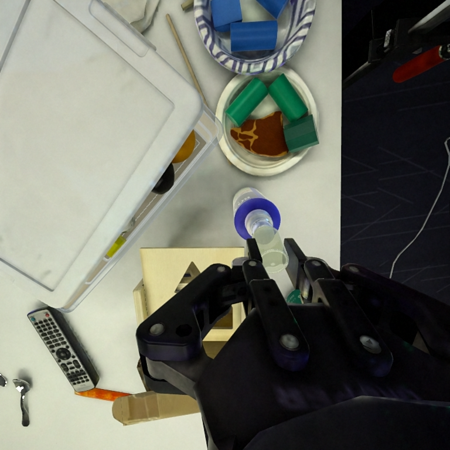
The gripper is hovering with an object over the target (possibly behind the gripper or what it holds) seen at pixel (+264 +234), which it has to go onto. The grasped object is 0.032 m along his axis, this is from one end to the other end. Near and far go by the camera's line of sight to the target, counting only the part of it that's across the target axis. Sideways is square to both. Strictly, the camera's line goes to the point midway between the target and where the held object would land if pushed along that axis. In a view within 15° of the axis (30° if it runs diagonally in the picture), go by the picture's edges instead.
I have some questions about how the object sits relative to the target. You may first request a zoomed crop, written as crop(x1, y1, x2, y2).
crop(240, 200, 340, 300)
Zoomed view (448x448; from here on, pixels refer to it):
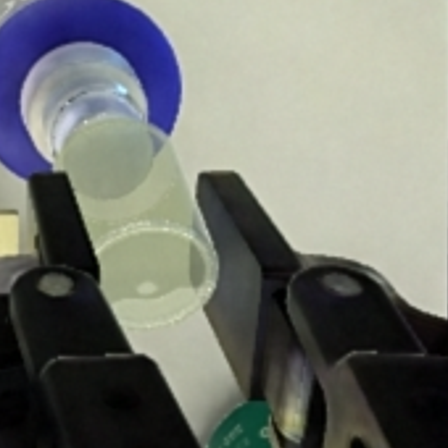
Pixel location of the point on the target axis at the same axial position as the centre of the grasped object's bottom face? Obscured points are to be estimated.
[110, 162]
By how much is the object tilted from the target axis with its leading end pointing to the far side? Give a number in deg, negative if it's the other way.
-12
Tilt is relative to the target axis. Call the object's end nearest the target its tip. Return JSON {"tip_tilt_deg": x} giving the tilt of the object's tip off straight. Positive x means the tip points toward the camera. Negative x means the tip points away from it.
{"tip_tilt_deg": 12}
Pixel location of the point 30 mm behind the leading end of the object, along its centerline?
[145, 271]
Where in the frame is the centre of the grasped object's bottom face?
[115, 172]
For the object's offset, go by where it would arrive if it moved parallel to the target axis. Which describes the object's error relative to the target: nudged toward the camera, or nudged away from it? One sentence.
It's nudged away from the camera.
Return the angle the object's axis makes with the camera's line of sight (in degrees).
34°
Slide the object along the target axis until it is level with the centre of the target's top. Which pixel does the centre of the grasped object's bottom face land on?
[112, 167]
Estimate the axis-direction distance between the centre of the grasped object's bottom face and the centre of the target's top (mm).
3.2 mm
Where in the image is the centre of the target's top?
[108, 157]
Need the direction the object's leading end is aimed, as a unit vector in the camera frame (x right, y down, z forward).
[0.00, -0.48, 0.88]
